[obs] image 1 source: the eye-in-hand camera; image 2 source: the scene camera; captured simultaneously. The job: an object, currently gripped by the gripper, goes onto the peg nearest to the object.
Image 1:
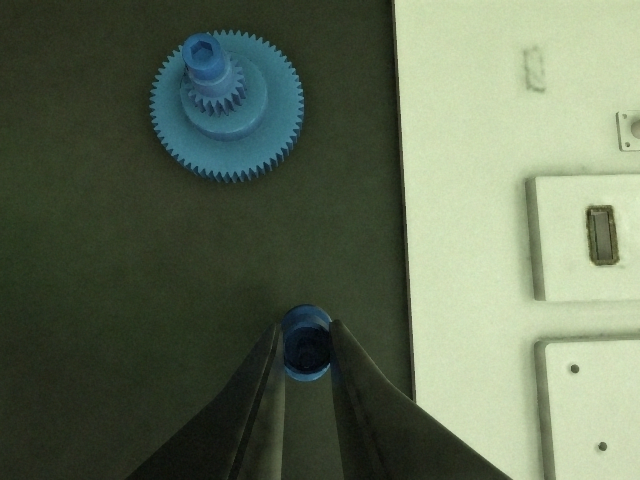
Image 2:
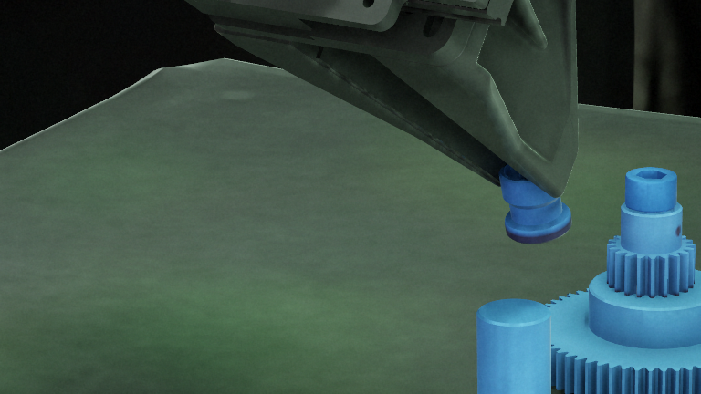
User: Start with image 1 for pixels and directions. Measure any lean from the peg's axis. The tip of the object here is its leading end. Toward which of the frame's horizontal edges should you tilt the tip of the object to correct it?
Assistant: Toward the bottom edge
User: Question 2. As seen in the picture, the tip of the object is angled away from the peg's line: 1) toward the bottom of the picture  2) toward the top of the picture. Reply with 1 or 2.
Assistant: 2
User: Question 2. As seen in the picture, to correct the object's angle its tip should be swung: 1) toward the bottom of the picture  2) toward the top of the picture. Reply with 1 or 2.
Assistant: 1
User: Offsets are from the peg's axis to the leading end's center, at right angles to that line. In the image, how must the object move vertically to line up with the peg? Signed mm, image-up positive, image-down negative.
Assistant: -8.7 mm
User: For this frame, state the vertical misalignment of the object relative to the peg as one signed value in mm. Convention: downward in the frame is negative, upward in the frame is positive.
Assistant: +8.7 mm
